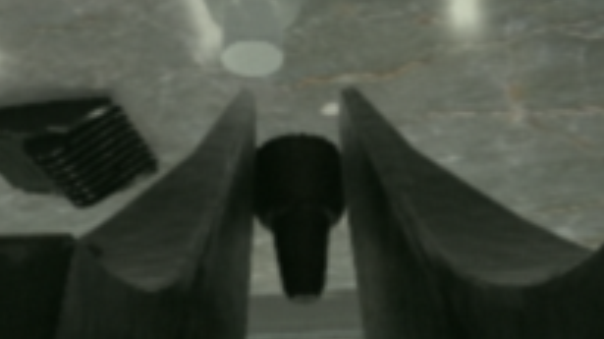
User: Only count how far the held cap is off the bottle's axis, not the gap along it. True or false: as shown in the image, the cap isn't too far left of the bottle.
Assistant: True
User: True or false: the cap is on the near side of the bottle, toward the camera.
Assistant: False
